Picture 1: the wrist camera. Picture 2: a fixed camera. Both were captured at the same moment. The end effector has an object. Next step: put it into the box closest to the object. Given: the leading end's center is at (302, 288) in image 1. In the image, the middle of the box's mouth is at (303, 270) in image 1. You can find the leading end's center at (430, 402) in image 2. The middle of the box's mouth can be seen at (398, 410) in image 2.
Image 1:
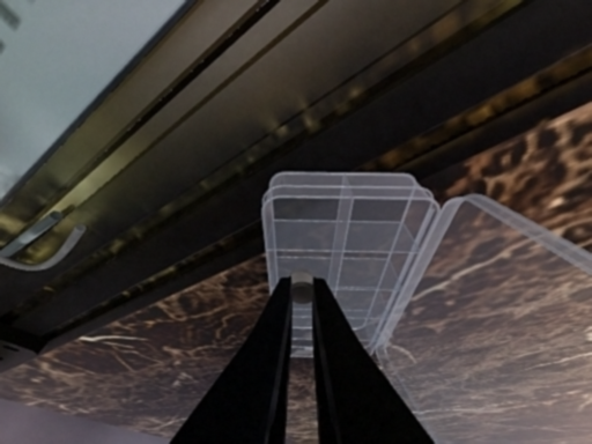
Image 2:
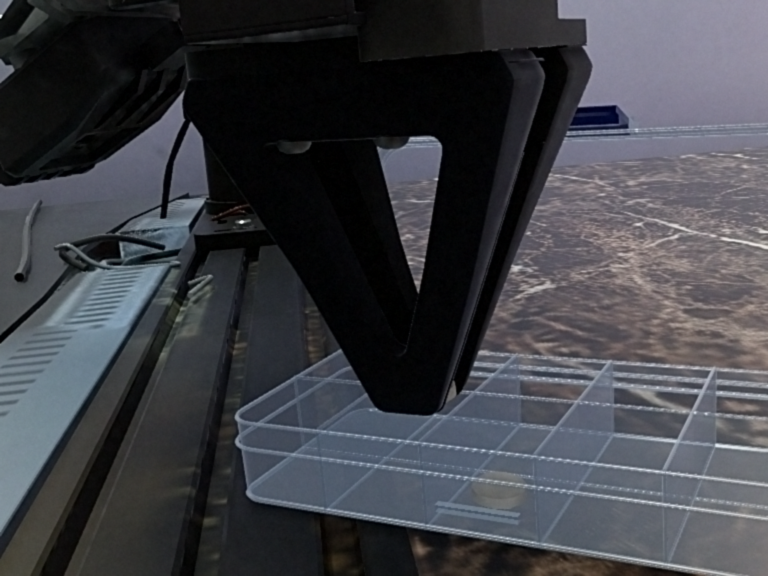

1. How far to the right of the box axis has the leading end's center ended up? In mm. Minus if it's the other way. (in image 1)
-0.7
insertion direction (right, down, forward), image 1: [0.02, -0.61, 0.79]

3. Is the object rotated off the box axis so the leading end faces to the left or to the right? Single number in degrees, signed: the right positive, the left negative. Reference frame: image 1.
1
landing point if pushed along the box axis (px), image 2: (431, 414)
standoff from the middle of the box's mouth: 2.9 mm
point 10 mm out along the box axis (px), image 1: (304, 290)
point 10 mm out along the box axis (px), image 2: (394, 368)

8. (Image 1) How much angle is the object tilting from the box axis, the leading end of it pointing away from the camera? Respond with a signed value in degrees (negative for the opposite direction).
4

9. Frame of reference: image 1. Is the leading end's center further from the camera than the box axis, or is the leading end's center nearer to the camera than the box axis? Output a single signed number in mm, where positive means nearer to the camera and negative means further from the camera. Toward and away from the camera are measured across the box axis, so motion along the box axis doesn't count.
-8.4

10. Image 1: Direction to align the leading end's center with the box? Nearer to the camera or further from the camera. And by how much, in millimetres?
nearer, 8.4 mm
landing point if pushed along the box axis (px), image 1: (302, 283)

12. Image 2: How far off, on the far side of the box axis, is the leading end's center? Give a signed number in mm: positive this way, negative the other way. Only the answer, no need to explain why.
-4.2

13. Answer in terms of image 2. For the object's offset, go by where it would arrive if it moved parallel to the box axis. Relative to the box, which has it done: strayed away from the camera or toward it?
toward
